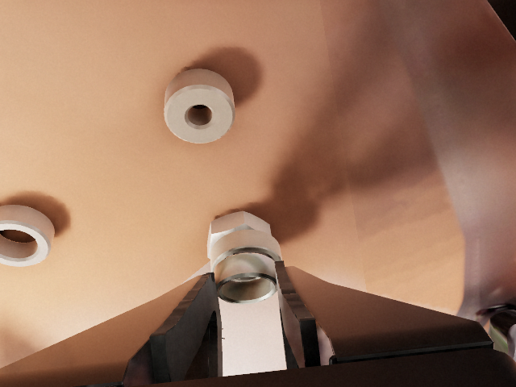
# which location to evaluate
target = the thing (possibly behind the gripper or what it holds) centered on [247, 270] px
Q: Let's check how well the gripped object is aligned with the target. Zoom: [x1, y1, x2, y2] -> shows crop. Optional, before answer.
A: [180, 180, 330, 330]
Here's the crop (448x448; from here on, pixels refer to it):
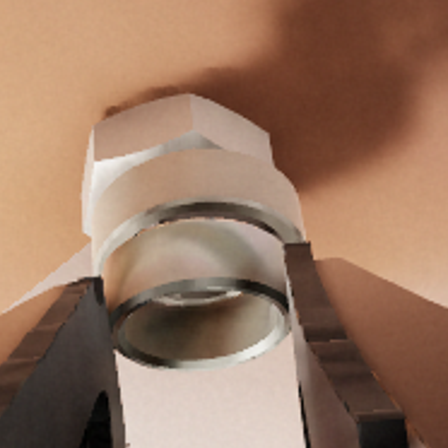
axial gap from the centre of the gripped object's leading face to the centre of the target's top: 5.7 mm

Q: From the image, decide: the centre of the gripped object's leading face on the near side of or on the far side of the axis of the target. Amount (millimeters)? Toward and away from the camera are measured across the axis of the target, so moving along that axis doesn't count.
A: near side, 8.3 mm
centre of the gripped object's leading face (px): (195, 264)
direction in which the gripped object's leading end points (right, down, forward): [-0.09, -0.79, 0.61]
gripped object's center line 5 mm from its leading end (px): (199, 311)
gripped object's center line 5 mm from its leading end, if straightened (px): (199, 306)
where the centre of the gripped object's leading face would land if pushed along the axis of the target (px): (191, 218)
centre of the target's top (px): (201, 272)
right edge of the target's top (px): (309, 262)
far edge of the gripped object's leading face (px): (199, 309)

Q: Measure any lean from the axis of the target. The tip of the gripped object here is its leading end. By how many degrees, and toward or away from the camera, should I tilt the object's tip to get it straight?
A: 9 degrees, away from the camera.

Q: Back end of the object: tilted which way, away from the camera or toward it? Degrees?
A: Away from the camera, 9°
